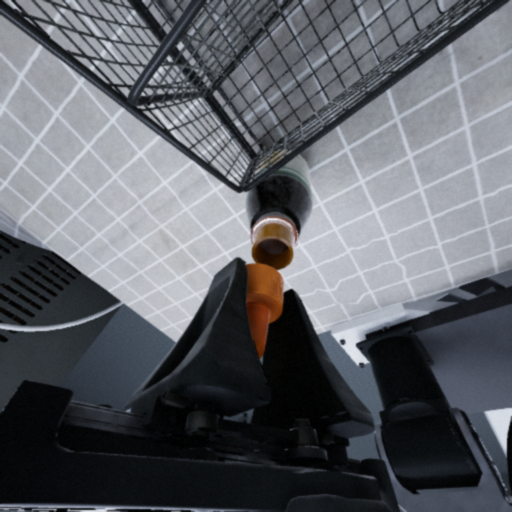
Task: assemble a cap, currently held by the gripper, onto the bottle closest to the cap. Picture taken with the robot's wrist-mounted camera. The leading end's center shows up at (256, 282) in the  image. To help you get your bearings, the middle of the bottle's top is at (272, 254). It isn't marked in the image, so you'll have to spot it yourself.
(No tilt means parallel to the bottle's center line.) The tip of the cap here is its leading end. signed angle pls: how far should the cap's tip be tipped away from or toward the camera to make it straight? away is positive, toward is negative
+6°
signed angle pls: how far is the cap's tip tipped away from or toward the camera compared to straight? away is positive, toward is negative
-6°
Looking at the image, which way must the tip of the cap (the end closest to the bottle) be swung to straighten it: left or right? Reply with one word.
right
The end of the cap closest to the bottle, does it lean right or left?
It leans left.
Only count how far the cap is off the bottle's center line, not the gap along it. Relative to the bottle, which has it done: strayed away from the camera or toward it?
away
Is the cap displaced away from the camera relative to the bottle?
Yes
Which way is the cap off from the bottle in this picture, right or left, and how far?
Left, 6.3 mm
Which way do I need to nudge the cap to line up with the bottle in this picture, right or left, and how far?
Right, 6.3 mm
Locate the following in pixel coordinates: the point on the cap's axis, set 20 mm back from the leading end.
(254, 310)
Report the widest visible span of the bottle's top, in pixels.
42 px
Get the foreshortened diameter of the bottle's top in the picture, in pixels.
34 px
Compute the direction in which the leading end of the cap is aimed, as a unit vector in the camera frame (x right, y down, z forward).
[0.06, -0.67, 0.74]
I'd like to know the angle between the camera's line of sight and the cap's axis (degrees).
48°
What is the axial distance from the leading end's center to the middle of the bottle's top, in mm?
12.5 mm
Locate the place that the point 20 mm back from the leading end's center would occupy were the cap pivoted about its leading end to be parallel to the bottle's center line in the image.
(251, 307)
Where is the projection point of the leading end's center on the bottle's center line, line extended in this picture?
(270, 267)
